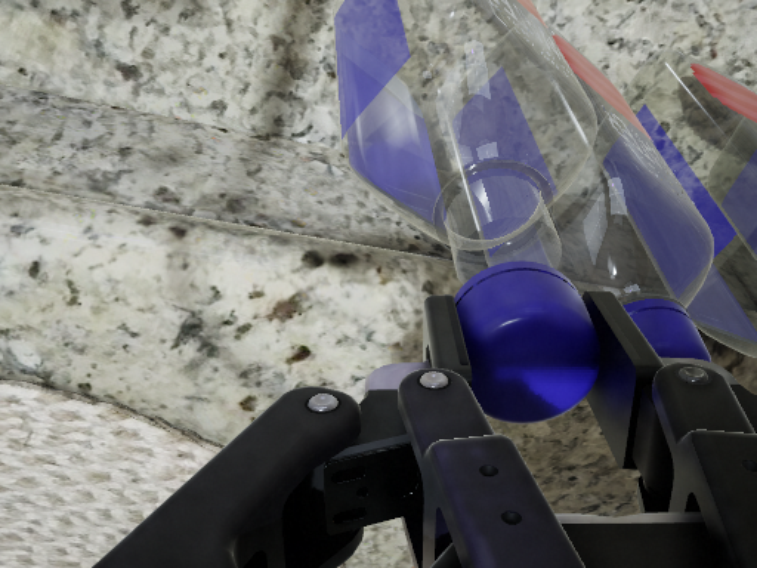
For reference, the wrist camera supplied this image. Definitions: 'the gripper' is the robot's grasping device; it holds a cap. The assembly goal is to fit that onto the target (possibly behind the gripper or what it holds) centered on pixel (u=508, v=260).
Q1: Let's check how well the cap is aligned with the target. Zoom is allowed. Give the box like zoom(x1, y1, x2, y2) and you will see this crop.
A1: zoom(370, 150, 690, 470)
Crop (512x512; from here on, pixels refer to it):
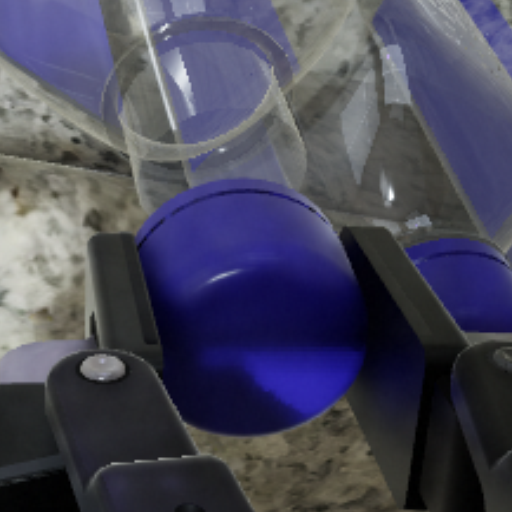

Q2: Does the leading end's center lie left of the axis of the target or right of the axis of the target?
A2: Left
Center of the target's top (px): [221, 177]
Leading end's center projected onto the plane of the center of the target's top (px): [208, 196]
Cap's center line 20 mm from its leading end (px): [257, 357]
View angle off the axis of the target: 41°

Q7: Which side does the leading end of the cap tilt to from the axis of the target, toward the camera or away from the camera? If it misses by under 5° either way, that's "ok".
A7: Away

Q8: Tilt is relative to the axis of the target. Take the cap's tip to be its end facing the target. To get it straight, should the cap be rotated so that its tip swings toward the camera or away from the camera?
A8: Toward the camera

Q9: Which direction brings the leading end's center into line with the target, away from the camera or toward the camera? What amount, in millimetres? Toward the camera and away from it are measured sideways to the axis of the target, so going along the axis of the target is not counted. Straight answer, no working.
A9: Toward, 3.0 mm
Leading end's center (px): [231, 273]
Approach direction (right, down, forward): [-0.07, -0.65, 0.75]
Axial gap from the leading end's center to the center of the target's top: 17.0 mm
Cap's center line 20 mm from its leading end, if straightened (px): [262, 379]
